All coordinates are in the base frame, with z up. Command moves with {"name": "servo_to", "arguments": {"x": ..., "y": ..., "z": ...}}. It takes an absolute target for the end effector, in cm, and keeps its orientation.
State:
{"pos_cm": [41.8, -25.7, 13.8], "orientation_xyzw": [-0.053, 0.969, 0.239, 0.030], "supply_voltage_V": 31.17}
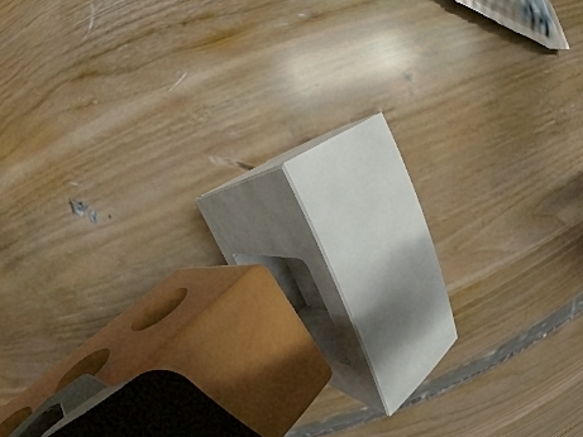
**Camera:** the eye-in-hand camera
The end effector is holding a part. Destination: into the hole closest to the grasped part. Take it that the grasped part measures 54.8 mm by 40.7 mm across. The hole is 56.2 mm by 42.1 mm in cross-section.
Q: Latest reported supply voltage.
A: 31.17 V
